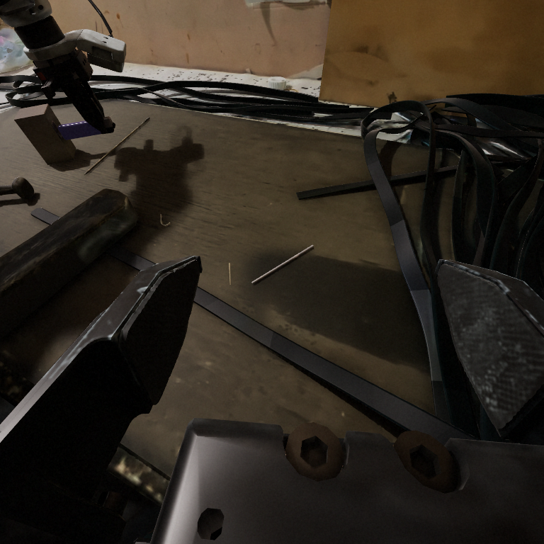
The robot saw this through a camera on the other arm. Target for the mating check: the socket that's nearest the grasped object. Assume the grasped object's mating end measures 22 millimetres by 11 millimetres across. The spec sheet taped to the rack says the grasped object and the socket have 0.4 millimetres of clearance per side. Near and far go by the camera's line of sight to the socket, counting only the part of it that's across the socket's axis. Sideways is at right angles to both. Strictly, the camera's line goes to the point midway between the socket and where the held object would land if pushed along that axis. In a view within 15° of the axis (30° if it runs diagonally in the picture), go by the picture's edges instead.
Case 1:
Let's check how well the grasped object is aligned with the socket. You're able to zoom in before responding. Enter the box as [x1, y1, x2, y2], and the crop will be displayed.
[30, 80, 130, 180]
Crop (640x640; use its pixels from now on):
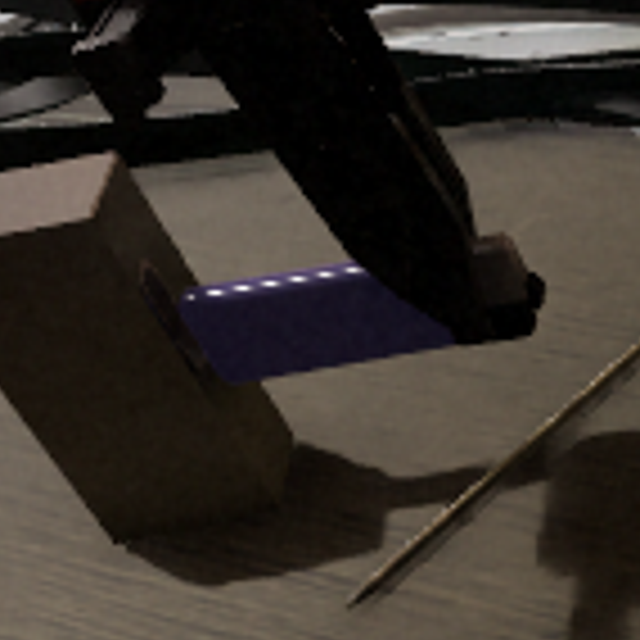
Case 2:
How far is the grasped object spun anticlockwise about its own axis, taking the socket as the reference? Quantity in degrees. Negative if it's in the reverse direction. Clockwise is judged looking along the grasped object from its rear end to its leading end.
-3
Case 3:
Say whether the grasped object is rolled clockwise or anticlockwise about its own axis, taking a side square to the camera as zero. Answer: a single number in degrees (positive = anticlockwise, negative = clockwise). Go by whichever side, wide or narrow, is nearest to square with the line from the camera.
19
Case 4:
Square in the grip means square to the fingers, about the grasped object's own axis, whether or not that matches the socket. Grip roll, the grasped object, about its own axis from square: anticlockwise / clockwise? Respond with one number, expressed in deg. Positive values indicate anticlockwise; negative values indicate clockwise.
-3
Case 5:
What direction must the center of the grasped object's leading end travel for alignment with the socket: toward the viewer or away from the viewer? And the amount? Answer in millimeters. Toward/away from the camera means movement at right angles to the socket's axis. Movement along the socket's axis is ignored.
Unclear from this view: somewhere between 8.0 mm toward and 5.0 mm away. I'd look again from closer, or from another side.
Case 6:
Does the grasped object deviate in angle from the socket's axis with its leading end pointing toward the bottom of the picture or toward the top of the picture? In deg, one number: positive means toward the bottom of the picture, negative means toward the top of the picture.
-1
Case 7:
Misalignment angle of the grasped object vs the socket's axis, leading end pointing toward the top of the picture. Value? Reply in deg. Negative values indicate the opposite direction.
1
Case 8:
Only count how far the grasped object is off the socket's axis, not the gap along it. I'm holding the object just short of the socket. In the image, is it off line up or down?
down
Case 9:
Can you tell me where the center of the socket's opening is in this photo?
(175, 318)
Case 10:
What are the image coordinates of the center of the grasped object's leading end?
(200, 339)
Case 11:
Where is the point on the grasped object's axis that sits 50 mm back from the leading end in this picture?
(404, 303)
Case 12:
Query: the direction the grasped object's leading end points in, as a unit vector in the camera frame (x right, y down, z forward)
[-0.97, 0.23, -0.10]
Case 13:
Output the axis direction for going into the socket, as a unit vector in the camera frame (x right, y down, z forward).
[-0.95, 0.28, -0.14]
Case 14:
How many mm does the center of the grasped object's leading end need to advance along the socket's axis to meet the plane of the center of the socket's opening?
1.6 mm
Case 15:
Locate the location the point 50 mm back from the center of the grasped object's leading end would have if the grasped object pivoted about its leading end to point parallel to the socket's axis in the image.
(406, 298)
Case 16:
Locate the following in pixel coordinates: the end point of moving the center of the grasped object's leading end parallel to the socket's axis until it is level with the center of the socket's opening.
(193, 340)
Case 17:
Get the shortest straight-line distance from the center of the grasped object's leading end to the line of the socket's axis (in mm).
6.9 mm
